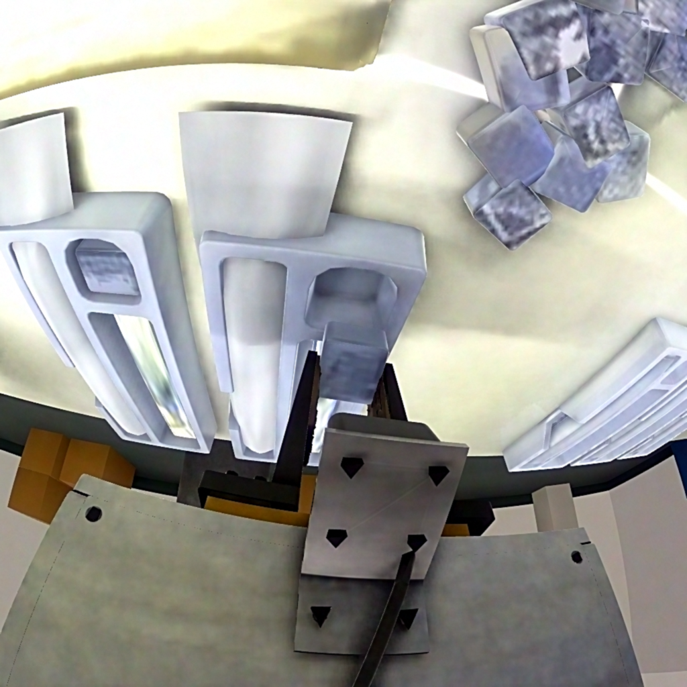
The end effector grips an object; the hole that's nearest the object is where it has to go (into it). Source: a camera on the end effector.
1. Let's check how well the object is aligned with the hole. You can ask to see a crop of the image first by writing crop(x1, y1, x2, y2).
crop(240, 230, 430, 420)
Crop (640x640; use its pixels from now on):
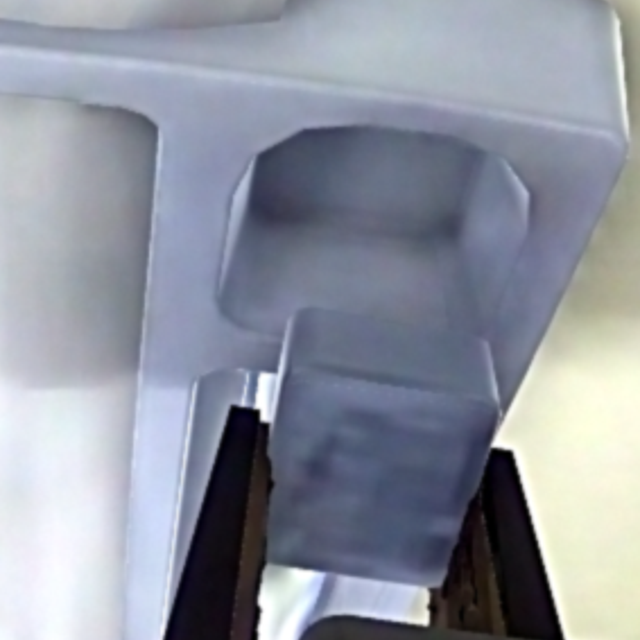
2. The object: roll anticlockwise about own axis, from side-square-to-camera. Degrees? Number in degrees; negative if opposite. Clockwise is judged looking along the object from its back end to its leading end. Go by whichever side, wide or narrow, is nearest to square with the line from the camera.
-12
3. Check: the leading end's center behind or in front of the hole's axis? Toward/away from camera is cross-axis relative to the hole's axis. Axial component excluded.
Behind
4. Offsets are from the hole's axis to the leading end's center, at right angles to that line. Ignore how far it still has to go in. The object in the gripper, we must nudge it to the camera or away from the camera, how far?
To the camera, 23 mm.
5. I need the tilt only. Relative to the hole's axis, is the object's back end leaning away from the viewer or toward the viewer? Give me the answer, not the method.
Toward
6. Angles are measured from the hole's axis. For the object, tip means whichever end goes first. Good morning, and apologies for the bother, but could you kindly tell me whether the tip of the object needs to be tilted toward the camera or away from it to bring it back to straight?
Toward
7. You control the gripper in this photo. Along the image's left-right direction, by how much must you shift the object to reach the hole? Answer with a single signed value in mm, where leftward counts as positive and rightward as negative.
-1 mm
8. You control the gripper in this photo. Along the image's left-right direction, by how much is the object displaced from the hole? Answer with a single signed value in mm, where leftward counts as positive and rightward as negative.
+1 mm
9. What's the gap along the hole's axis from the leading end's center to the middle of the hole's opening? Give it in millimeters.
8 mm
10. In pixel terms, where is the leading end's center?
(370, 414)
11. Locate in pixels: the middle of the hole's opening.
(371, 261)
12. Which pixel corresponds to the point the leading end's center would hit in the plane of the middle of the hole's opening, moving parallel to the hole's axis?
(369, 371)
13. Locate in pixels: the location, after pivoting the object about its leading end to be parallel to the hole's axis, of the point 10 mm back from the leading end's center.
(371, 473)
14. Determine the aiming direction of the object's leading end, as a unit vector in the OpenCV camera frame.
[0.01, -0.53, 0.85]
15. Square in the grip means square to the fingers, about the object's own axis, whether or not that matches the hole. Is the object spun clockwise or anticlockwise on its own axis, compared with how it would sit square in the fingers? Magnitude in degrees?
0°
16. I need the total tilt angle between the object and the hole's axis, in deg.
20°
